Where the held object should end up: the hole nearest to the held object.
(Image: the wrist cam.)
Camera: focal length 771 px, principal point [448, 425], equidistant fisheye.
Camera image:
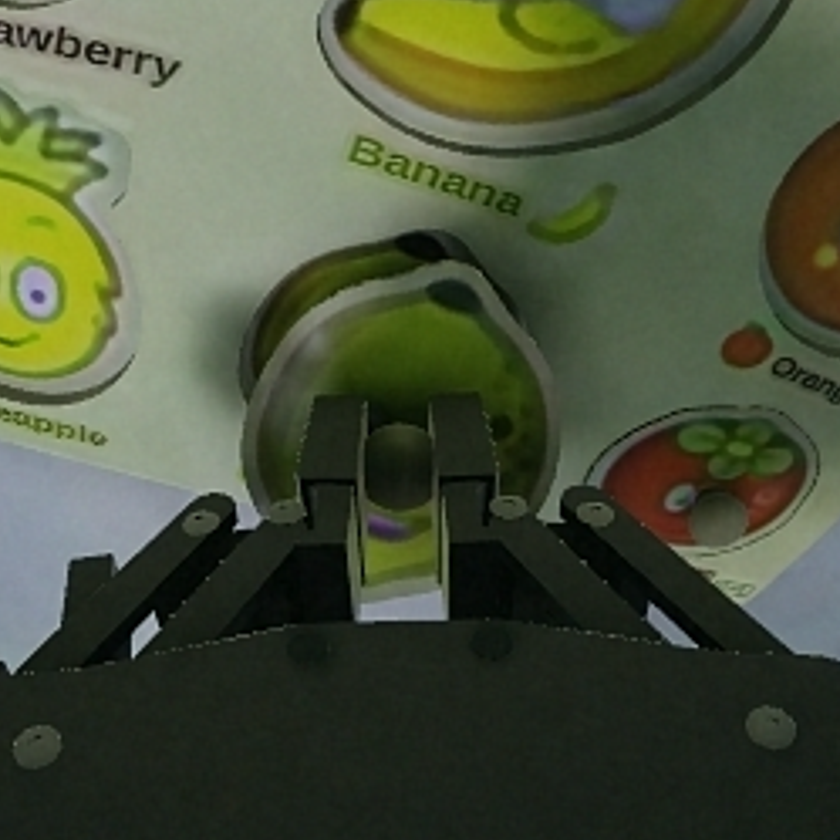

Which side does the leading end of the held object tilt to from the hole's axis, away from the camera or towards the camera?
away
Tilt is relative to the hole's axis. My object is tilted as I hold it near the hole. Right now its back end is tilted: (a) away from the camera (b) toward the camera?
b
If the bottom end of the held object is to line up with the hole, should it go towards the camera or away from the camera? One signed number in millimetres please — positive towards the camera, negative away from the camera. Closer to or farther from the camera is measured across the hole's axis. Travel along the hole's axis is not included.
-0.7
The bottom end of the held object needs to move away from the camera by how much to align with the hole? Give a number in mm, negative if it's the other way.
+0.7
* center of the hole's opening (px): [384, 375]
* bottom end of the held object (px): [401, 440]
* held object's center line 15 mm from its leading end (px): [401, 478]
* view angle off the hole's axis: 40.6 degrees
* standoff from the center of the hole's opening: 16.3 mm
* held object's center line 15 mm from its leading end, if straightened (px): [401, 516]
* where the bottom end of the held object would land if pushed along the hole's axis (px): [401, 372]
